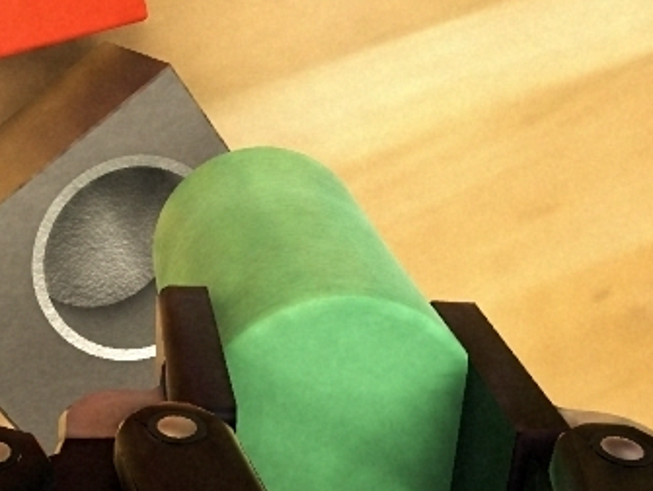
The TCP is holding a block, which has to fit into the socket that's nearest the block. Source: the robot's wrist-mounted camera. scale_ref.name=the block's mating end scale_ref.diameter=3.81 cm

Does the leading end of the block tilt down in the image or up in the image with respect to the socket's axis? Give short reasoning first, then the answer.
Leading end at (258, 247)
50 mm back along its center line: (302, 362)
If it were straight, that would be at (397, 337)
The difference has a component of 21.0 px down in the image
At about 6.63 px/mm, that's 21.0 / 6.63 = 3.2 mm
Its back end leans asin(3.2 / 50) = 4° that way, so its leading end points up in the image
=> up
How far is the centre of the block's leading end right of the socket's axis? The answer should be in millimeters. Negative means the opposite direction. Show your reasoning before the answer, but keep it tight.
Leading end at (258, 247), socket at (136, 259)
Gap along the axis ≈ 33.0 mm
Pushed straight in, it lands at (194, 206)
Its miss has a component of 57.7 px right
Scale that way ≈ 4.64 px/mm
Offset = 57.7 / 4.64 = 12.4 mm
=> +12.4
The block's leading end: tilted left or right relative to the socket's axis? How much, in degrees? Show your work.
Leading end at (258, 247)
50 mm back along its center line: (302, 362)
If it were straight, that would be at (397, 337)
The difference has a component of 87.4 px left
At about 6.42 px/mm, that's 87.4 / 6.42 = 13.6 mm
Its back end leans asin(13.6 / 50) = 16° that way, so its leading end points right
=> 16 degrees right
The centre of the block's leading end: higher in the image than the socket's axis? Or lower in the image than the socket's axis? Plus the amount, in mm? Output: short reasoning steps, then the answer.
Leading end at (258, 247), socket at (136, 259)
Gap along the axis ≈ 33.0 mm
Pushed straight in, it lands at (194, 206)
Its miss has a component of 49.0 px up in the image
Scale that way ≈ 4.72 px/mm
Offset = 49.0 / 4.72 = 10.4 mm
=> 10.4 mm higher
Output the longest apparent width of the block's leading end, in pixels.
213
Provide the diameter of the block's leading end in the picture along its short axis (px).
197
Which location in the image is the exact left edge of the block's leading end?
(152, 245)
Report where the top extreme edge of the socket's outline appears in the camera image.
(136, 166)
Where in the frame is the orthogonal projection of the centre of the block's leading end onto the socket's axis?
(191, 308)
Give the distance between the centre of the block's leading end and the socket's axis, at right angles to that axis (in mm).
16.2
